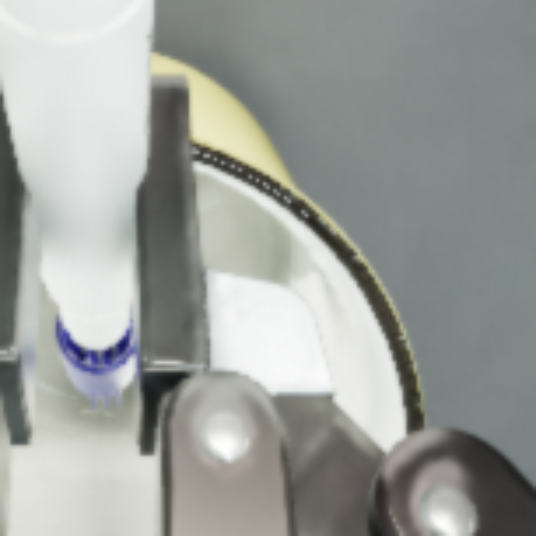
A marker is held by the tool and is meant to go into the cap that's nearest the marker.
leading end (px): (96, 312)
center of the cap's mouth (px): (97, 328)
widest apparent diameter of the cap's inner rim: 75 px
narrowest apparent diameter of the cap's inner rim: 70 px
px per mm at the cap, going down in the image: 5.6
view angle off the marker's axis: 13.2 degrees
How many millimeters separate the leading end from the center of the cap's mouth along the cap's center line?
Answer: Can't tell exactly when looking along the axis: about 1 to 24 mm. A side view would help.
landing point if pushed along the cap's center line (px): (98, 339)
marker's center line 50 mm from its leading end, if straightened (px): (86, 215)
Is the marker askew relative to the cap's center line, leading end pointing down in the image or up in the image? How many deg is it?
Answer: up, 0.8 degrees
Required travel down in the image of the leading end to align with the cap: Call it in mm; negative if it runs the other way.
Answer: -1.9
